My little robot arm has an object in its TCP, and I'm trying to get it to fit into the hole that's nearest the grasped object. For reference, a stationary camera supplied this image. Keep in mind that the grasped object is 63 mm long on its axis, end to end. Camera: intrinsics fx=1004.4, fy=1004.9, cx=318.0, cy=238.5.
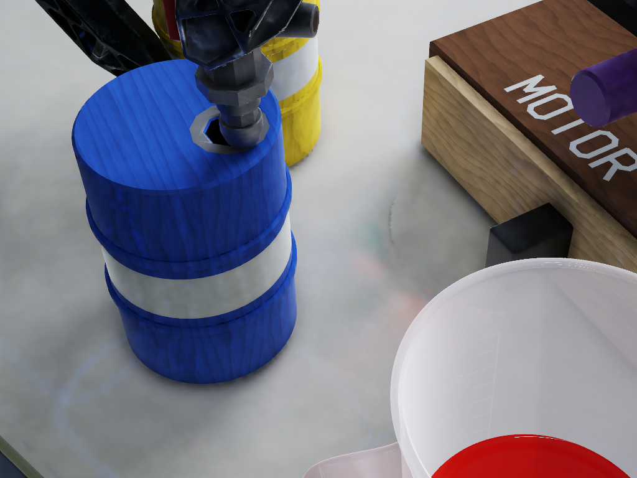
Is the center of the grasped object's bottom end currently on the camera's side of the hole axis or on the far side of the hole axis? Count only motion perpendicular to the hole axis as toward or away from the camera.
Camera's side
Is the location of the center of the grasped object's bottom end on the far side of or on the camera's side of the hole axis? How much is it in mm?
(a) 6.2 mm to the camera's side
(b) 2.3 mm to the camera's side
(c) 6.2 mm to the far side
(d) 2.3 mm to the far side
a
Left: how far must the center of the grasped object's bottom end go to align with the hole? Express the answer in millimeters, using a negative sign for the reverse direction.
3.4
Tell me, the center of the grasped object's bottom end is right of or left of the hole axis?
Right
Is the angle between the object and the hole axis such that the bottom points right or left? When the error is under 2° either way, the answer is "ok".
ok
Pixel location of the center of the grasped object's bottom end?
(243, 137)
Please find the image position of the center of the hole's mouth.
(229, 127)
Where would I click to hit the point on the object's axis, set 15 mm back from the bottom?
(237, 95)
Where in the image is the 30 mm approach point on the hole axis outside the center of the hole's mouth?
(217, 39)
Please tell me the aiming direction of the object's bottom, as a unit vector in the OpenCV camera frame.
[0.05, 0.69, 0.73]
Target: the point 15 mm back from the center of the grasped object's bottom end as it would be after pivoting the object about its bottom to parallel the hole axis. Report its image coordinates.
(238, 94)
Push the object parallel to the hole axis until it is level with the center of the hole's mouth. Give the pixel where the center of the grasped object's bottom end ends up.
(243, 140)
